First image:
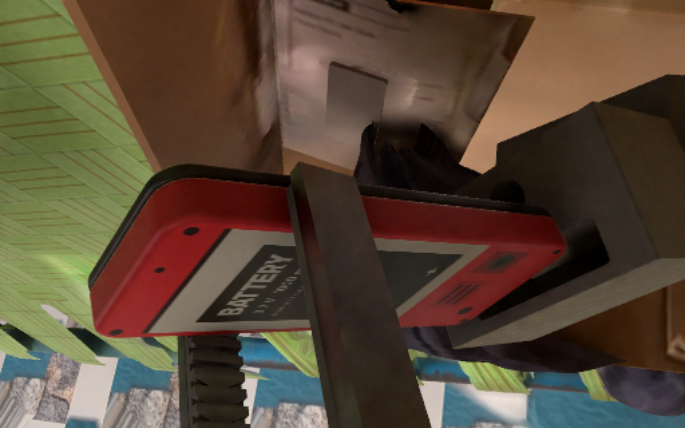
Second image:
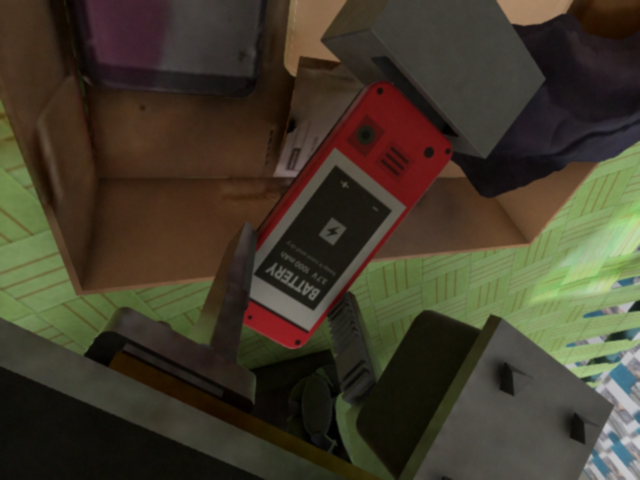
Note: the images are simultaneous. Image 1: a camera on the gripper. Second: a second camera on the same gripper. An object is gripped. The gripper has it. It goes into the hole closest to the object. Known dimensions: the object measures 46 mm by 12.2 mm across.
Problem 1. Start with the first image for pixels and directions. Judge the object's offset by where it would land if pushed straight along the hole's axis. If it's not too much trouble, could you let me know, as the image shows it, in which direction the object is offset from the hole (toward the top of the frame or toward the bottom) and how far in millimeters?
Toward the top of the frame, 0.8 mm

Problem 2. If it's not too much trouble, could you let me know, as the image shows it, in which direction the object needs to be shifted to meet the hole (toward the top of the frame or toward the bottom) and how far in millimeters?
Toward the bottom of the frame, 0.8 mm

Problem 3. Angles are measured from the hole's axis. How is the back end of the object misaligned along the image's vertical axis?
Tilted up

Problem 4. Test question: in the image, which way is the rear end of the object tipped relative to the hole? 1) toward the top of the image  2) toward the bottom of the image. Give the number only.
1

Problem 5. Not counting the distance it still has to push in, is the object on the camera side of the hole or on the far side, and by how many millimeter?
On the far side, 6.1 mm.

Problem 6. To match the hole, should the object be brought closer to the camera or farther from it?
Closer

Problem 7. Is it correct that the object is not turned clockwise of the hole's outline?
Yes

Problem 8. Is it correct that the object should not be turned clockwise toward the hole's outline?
No

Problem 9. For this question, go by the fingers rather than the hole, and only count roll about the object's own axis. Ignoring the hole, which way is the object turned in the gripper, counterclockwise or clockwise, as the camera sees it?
It's turned clockwise in the gripper.

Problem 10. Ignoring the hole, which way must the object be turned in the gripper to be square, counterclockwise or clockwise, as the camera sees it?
It must be turned counterclockwise in the gripper.
